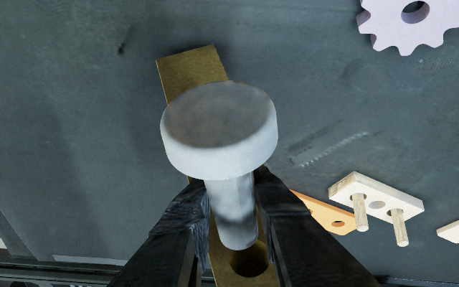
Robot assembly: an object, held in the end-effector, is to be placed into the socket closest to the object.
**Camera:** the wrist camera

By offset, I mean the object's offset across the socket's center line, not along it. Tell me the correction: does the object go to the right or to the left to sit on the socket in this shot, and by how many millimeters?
To the right, 2.3 millimeters
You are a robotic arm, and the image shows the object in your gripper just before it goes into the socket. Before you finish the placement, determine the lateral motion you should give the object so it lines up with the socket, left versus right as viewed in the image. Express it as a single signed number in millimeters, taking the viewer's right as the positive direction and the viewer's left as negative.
+2.3 mm
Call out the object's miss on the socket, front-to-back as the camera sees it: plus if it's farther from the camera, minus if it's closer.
+2.3 mm
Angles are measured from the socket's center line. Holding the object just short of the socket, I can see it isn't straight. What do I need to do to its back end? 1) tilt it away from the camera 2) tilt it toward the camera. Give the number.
2
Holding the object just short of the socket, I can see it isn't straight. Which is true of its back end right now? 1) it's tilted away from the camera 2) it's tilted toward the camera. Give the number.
1
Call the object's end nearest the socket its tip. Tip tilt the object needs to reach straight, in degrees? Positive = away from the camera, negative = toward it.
+9°
